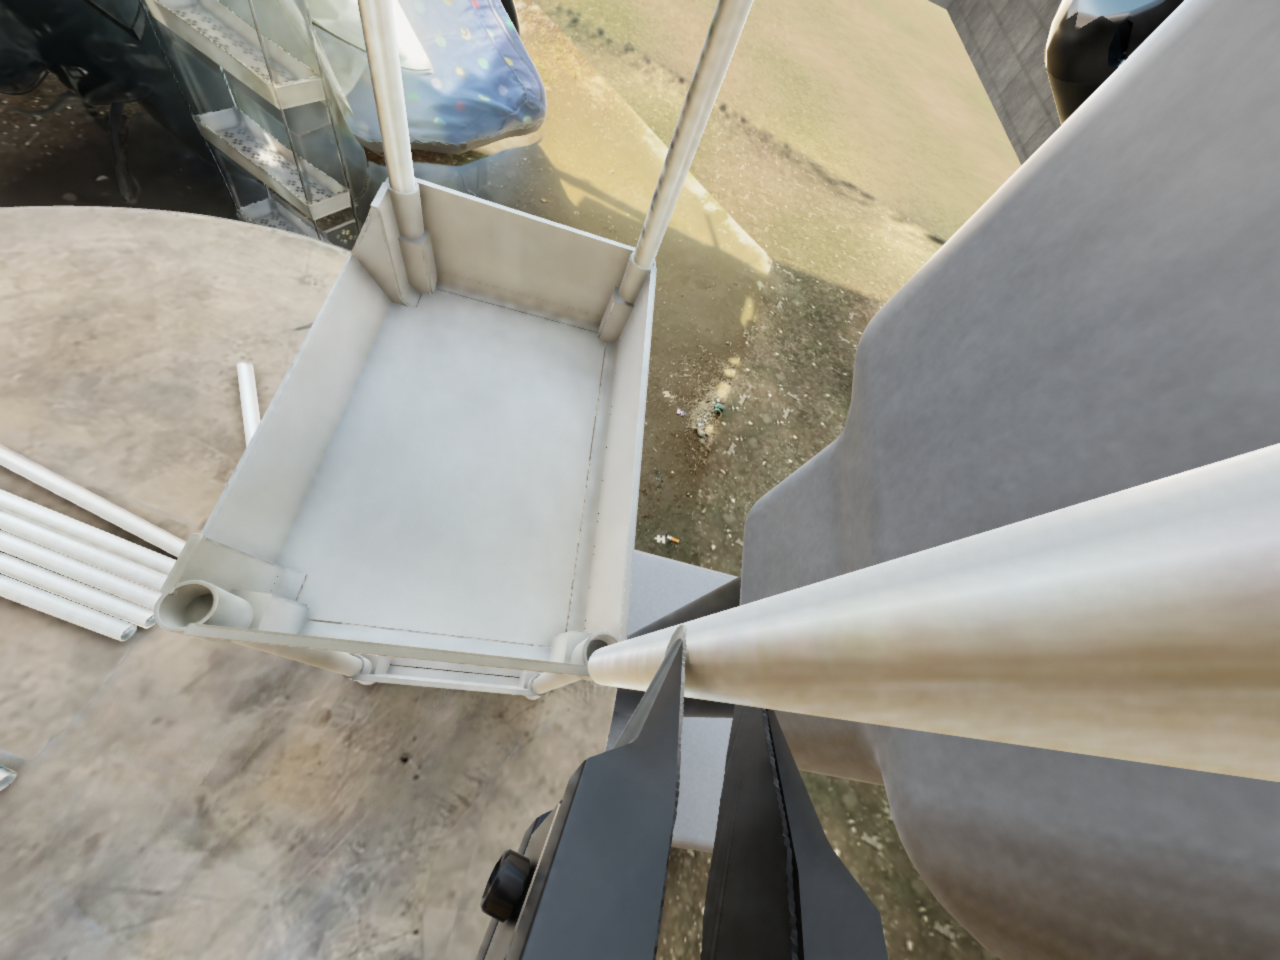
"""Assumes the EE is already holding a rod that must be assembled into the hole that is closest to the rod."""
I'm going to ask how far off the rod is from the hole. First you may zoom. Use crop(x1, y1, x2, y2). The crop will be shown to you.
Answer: crop(560, 600, 680, 720)
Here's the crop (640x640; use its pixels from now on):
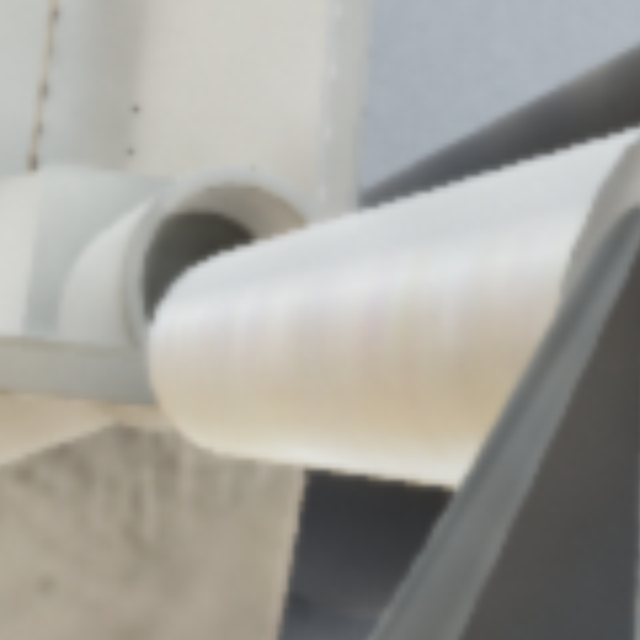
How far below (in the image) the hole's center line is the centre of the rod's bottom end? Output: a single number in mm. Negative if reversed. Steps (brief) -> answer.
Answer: Leading end at (241, 352), hole at (233, 282)
Gap along the axis ≈ 12.1 mm
Pushed straight in, it lands at (206, 365)
Its miss has a component of 83.4 px toward the bottom of the picture
Scale that way ≈ 13.37 px/mm
Offset = 83.4 / 13.37 = 6.2 mm
So: +6.2
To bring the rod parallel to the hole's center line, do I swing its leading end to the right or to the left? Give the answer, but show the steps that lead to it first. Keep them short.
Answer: Leading end at (241, 352)
50 mm back along its center line: (389, 340)
If it were straight, that would be at (436, 276)
The difference has a component of 46.2 px to the left
At about 16.68 px/mm, that's 46.2 / 16.68 = 2.8 mm
Its rear end leans asin(2.8 / 50) = 3° that way, so its leading end points to the right
So: left
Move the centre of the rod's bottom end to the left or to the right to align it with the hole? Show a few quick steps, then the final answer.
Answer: Leading end at (241, 352), hole at (233, 282)
Gap along the axis ≈ 12.1 mm
Pushed straight in, it lands at (206, 365)
Its miss has a component of 24.2 px to the left
Scale that way ≈ 12.27 px/mm
Offset = 24.2 / 12.27 = 2.0 mm
So: right
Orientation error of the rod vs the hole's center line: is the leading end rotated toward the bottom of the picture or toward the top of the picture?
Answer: up
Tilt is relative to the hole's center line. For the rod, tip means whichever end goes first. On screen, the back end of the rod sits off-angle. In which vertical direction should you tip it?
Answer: Up
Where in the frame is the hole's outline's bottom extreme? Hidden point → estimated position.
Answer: (230, 383)
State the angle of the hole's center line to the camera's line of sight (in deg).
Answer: 14 degrees
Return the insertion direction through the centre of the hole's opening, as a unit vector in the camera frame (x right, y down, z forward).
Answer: [-0.29, 0.43, 0.86]
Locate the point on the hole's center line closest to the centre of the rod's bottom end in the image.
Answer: (269, 265)
